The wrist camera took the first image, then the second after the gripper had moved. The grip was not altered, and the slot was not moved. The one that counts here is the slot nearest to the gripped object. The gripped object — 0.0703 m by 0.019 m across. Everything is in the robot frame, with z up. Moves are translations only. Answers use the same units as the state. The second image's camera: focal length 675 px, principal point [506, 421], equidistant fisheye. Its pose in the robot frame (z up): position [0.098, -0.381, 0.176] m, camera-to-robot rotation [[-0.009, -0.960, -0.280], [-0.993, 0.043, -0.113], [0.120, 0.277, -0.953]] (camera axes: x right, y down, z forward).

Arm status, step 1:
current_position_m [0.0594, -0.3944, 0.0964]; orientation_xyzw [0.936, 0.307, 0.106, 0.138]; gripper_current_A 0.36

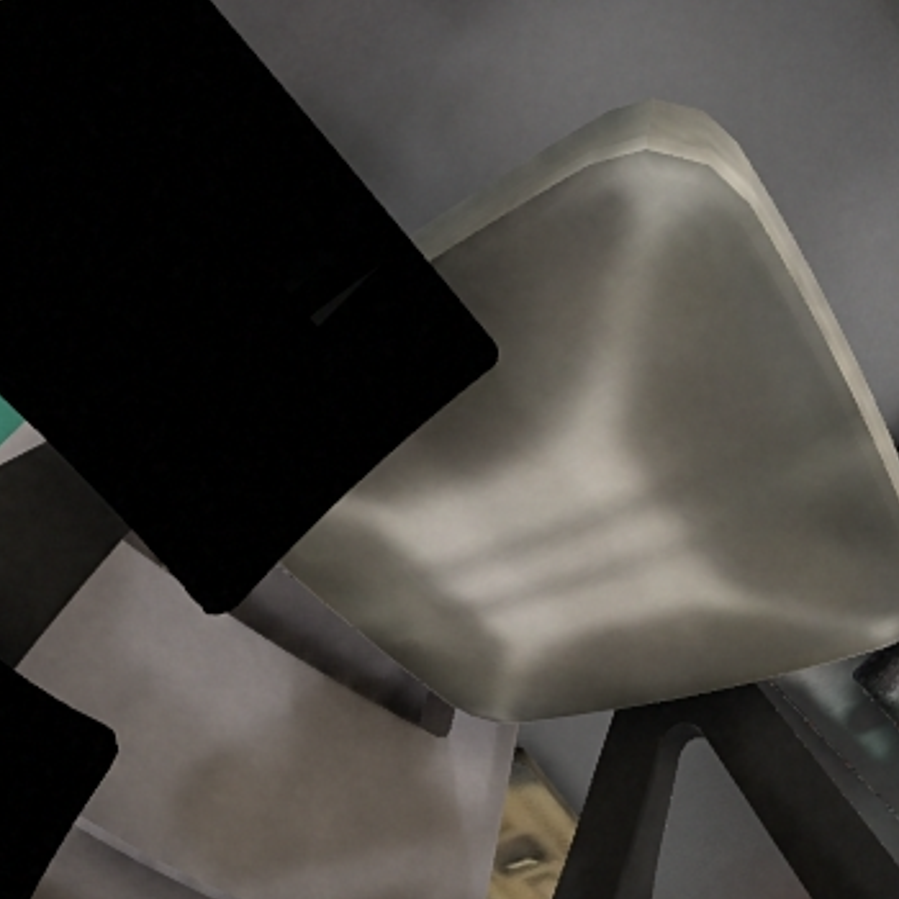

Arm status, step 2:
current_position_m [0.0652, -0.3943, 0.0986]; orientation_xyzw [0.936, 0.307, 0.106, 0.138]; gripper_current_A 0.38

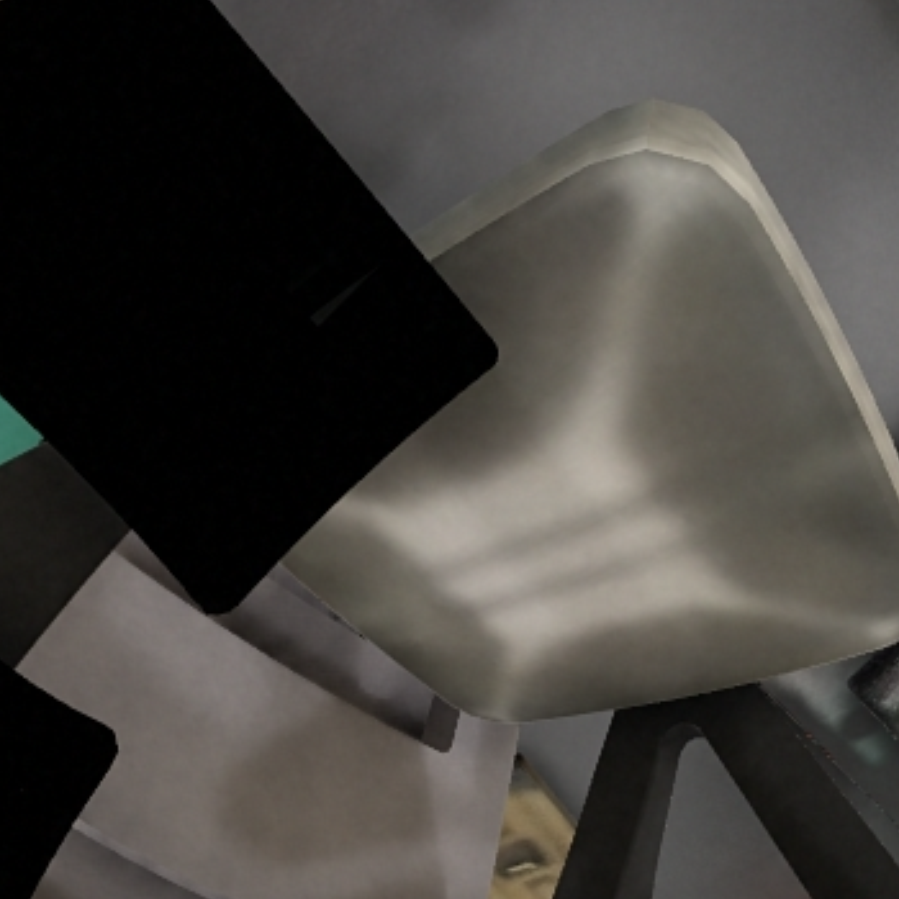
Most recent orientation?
[0.936, 0.307, 0.106, 0.138]

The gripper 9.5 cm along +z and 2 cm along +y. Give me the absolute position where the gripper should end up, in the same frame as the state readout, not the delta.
[0.0652, -0.3743, 0.1936]
